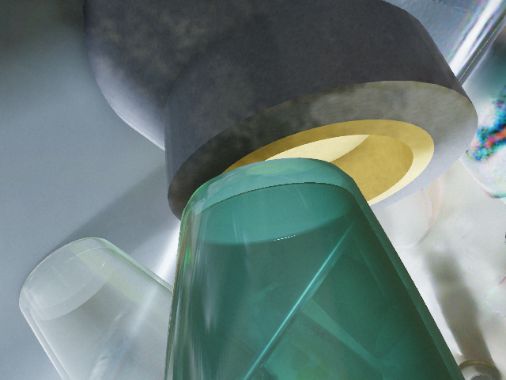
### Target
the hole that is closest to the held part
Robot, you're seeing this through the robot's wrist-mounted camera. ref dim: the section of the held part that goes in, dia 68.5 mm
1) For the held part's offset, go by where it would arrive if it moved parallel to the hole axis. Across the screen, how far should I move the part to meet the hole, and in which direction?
18 mm to the right
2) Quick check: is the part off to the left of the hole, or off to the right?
It's off to the left.
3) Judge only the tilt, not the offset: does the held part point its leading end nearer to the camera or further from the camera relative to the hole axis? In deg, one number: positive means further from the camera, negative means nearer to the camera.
-1
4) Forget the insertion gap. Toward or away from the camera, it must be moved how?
Away from the camera
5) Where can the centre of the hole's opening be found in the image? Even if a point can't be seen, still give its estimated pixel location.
[315, 191]
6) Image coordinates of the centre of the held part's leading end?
[266, 198]
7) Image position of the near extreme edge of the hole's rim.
[312, 142]
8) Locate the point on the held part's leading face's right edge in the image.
[346, 179]
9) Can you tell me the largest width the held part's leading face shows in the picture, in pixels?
163 px
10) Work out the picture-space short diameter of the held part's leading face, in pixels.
63 px
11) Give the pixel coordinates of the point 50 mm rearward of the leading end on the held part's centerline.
[299, 354]
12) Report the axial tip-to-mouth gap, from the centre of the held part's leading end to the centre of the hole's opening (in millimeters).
1 mm
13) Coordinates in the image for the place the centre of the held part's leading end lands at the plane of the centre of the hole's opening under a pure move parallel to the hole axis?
[266, 194]
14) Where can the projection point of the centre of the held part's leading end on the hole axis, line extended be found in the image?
[316, 194]
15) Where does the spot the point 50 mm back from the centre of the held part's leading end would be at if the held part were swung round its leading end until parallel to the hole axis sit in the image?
[299, 355]
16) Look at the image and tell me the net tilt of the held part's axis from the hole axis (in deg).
1°
